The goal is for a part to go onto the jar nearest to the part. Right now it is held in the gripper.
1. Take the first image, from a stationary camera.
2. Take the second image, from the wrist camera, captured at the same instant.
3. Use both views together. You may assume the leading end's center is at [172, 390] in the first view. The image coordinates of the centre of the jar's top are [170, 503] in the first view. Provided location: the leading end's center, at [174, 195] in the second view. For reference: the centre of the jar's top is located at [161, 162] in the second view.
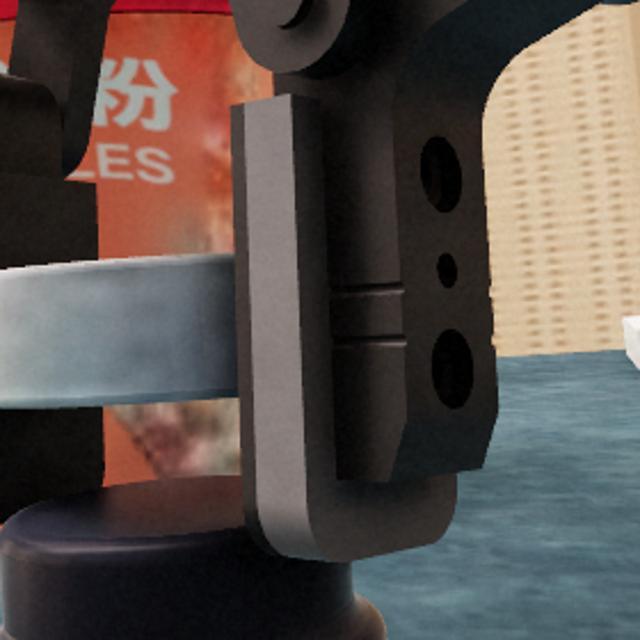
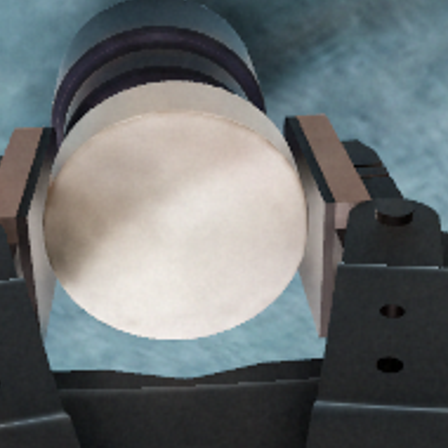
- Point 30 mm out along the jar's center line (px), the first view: [145, 202]
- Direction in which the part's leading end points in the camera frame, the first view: [0.06, 0.99, -0.13]
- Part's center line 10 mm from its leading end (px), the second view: [176, 226]
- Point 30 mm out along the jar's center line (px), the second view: [169, 264]
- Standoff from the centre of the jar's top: 11 mm
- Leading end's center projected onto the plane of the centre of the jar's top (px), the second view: [170, 162]
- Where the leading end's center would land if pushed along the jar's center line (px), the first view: [182, 504]
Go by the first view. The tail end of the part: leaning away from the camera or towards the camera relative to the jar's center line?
Away
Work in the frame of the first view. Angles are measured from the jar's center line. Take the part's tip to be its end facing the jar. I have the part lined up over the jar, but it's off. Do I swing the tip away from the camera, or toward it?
Away from the camera.
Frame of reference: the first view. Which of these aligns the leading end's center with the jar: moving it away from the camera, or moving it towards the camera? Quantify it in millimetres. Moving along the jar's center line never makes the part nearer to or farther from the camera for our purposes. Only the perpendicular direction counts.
1 mm away
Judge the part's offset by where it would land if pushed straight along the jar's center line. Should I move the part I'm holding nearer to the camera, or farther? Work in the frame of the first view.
I should move it farther.
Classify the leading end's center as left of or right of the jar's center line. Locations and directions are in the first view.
Right
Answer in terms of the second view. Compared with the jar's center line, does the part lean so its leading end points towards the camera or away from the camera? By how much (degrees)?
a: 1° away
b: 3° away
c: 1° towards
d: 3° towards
b
